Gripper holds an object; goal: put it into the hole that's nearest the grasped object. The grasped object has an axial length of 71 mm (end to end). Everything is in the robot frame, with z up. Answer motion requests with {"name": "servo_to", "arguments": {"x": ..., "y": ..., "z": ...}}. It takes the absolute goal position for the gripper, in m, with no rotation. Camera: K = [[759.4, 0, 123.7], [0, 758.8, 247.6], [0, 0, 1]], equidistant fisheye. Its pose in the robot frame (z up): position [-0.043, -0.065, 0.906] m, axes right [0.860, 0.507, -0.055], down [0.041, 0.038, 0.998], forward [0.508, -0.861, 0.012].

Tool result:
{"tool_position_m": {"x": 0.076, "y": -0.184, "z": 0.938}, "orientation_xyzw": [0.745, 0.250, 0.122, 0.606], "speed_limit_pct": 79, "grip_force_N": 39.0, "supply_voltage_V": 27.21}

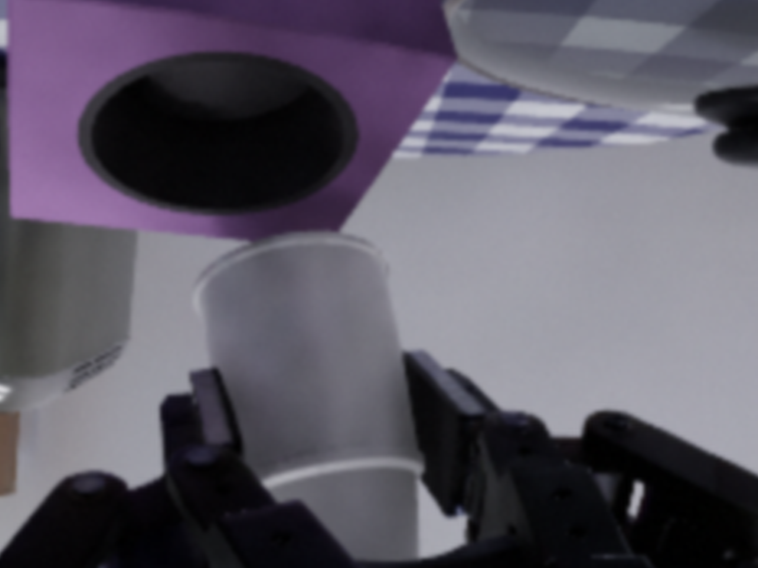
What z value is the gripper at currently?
0.938 m
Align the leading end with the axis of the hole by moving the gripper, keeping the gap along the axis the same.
{"name": "servo_to", "arguments": {"x": 0.045, "y": -0.172, "z": 0.924}}
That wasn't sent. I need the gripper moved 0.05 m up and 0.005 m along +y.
{"name": "servo_to", "arguments": {"x": 0.076, "y": -0.179, "z": 0.988}}
